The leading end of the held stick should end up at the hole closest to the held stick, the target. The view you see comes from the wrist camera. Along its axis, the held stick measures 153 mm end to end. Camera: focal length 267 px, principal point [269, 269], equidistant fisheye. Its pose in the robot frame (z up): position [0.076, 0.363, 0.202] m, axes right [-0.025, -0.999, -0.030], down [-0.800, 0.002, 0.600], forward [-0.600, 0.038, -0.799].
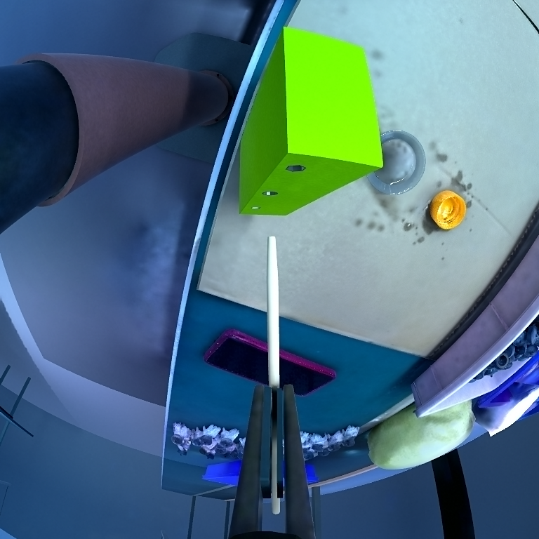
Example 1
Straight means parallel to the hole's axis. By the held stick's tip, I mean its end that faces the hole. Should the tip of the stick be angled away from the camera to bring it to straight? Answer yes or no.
no
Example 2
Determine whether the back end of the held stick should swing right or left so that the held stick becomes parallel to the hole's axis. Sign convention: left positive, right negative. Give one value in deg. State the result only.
1
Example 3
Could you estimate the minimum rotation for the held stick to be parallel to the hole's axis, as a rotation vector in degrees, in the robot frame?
[-1, -4, -1]
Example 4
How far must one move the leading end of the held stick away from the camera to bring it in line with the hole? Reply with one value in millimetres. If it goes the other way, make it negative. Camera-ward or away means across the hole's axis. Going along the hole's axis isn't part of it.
-3
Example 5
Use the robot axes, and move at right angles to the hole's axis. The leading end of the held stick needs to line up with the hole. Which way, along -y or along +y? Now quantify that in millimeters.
0 mm
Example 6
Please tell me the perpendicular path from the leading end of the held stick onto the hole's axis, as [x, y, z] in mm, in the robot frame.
[1.9, 0.4, 2.7]
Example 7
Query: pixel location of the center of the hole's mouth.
[270, 193]
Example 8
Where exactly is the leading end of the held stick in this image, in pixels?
[271, 236]
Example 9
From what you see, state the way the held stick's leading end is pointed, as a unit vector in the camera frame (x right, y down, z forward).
[-0.02, -1.00, 0.02]
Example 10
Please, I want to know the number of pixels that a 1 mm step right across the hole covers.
2.4
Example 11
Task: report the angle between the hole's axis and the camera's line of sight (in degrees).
76
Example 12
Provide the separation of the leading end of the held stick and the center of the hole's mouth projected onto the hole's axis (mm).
18
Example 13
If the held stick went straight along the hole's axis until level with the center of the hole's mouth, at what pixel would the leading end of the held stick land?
[271, 195]
